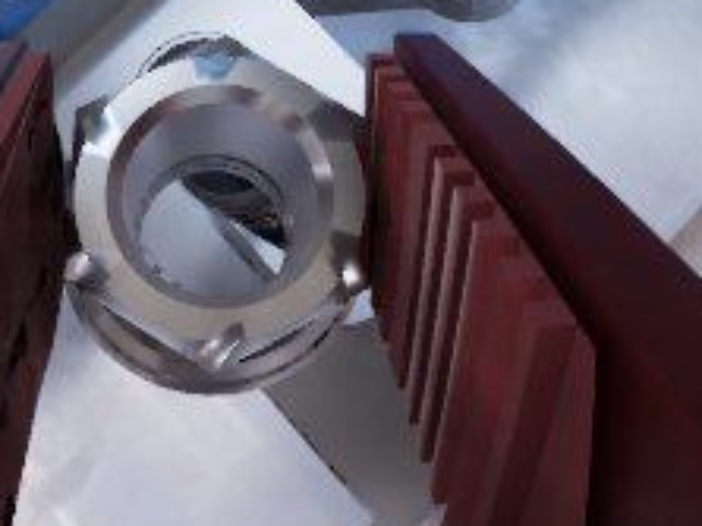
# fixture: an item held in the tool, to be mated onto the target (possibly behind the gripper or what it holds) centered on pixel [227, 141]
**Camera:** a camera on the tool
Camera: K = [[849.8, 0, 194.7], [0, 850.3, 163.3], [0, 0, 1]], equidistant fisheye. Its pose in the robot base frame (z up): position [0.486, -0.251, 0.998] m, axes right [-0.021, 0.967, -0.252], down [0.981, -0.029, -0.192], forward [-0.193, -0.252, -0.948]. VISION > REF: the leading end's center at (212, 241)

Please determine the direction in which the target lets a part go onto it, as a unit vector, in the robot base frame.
[0.00, 0.00, -1.00]

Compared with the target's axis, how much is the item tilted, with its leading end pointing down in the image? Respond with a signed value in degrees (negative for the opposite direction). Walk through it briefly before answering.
Leading end at (212, 241)
20 mm back along its center line: (218, 205)
If it were straight, that would be at (156, 215)
The difference has a component of 8.7 px up in the image
At about 12.13 px/mm, that's 8.7 / 12.13 = 0.7 mm
Its upper end leans asin(0.7 / 20) = 2° that way, so its leading end points down in the image
So: +2

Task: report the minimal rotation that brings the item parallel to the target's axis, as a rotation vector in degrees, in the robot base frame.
[15, 2, 0]

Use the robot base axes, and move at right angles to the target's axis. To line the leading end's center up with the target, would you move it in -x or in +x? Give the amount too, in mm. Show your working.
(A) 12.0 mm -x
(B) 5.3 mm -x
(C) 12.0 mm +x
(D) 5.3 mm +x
Move right ≈ 0.4 mm, along [-0.02, 1.00, 0.00]
Move down in the image ≈ -12.0 mm, along [1.00, 0.02, 0.00]
x: 0.4 × -0.02 + -12.0 × 1.0 = -12.0 mm
So: A

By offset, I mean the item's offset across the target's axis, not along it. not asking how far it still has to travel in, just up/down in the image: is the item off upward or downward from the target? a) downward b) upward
a

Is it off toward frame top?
No

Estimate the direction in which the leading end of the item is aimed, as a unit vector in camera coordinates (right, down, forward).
[0.00, 0.23, 0.97]

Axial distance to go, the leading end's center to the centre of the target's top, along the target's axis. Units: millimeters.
5.8 mm

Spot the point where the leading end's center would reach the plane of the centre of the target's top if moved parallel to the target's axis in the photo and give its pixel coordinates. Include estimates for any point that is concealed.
(225, 246)
